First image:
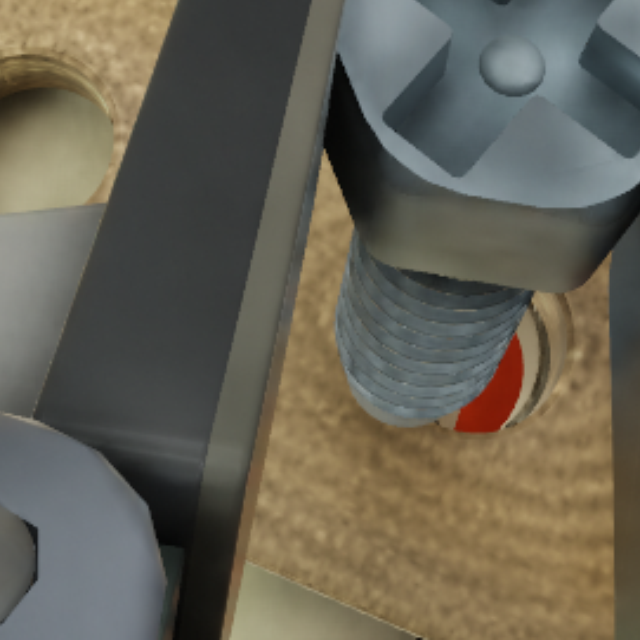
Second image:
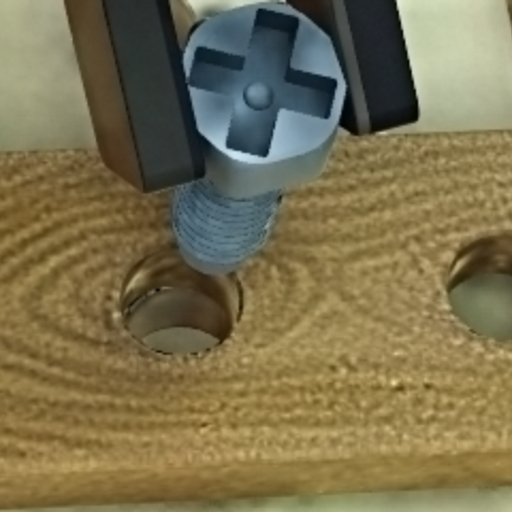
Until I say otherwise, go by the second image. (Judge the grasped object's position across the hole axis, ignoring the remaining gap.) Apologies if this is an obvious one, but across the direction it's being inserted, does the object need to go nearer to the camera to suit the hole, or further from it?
nearer
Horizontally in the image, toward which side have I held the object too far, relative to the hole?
The right.
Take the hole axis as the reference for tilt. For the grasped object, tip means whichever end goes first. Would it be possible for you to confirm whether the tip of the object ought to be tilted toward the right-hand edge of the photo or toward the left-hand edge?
It ought to be tilted toward the right-hand edge.
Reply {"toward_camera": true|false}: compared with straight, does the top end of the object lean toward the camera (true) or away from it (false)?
{"toward_camera": true}
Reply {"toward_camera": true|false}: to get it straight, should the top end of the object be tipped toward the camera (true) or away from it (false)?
{"toward_camera": false}
